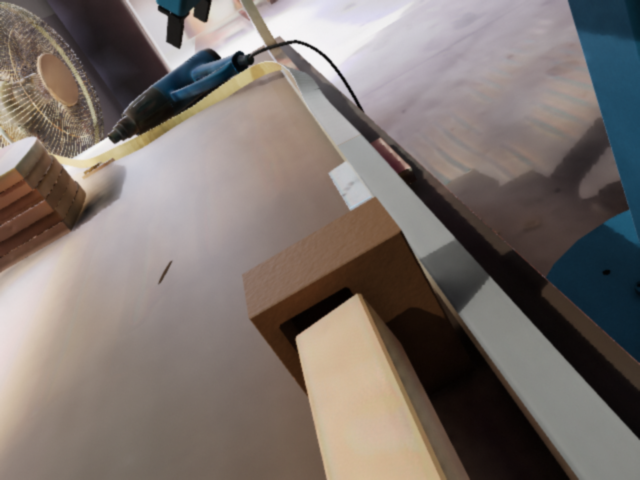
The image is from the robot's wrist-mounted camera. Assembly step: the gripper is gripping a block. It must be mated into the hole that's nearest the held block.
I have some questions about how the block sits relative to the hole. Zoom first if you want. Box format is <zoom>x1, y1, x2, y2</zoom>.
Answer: <zoom>210, 190, 500, 480</zoom>
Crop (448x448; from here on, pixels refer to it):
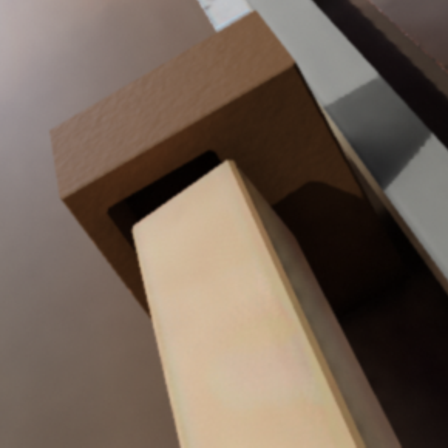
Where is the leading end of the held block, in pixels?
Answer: (214, 232)
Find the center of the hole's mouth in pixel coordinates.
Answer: (187, 222)
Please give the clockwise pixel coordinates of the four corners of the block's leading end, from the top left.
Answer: (129, 226), (230, 155), (295, 237), (199, 303)
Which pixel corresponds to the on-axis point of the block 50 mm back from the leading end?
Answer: (258, 353)
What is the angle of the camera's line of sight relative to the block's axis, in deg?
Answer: 35°
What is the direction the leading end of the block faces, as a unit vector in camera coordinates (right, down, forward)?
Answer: [-0.16, -0.40, 0.90]
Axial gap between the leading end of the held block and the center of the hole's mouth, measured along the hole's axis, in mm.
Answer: 9.5 mm
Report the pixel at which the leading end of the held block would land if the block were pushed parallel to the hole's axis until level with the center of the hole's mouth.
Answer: (206, 213)
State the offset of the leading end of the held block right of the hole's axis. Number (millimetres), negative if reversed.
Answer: 6.0
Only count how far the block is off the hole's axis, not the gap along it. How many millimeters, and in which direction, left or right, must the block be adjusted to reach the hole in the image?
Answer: 6.0 mm, left
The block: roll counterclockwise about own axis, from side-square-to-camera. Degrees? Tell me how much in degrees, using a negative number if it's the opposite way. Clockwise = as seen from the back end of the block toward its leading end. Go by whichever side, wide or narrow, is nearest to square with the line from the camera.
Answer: 17
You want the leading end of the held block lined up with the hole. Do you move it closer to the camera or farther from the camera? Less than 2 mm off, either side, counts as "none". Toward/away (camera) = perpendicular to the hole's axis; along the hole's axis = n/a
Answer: none
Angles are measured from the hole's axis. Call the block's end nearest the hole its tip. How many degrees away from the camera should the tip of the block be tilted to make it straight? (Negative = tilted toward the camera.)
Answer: -2°
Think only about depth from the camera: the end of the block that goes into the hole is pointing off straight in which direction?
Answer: Away from the camera
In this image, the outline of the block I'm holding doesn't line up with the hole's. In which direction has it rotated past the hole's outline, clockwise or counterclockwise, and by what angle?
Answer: Counterclockwise, 7°.
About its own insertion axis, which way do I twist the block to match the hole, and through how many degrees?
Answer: Clockwise, through 7 degrees.
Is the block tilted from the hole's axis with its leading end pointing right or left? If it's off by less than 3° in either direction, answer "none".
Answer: none
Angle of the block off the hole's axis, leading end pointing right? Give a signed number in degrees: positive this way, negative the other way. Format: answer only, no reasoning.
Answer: 1
